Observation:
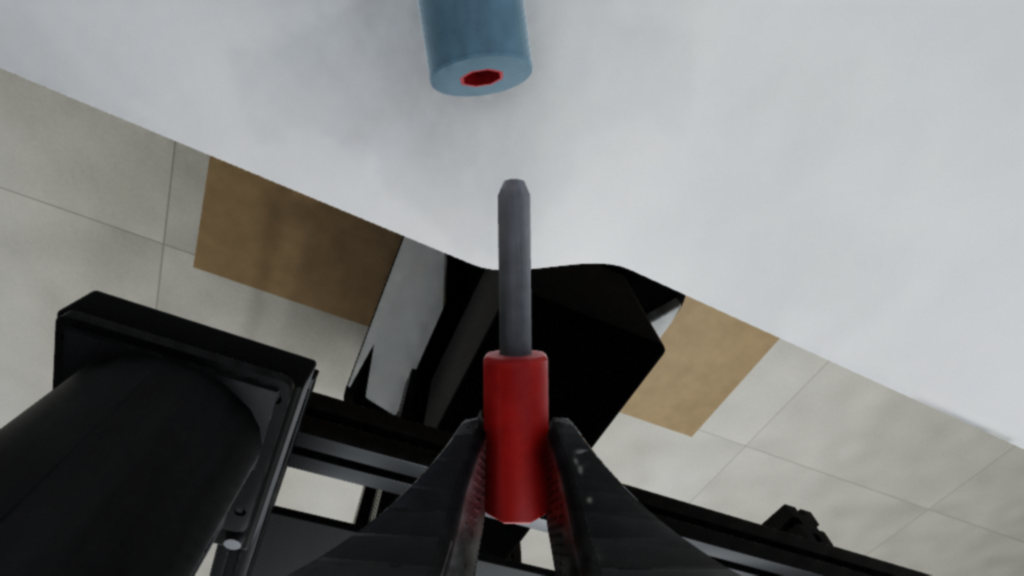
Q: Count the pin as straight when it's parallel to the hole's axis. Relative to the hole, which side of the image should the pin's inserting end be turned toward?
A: Left
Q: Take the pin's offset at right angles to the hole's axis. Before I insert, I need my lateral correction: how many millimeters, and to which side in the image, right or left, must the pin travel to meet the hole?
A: 4.3 mm, left
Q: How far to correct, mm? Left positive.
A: 4.3 mm
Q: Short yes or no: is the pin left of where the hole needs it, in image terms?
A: No
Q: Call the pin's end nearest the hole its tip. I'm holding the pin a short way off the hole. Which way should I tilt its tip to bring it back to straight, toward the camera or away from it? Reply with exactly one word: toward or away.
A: toward
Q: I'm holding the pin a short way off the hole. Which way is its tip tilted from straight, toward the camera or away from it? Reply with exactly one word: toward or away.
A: away
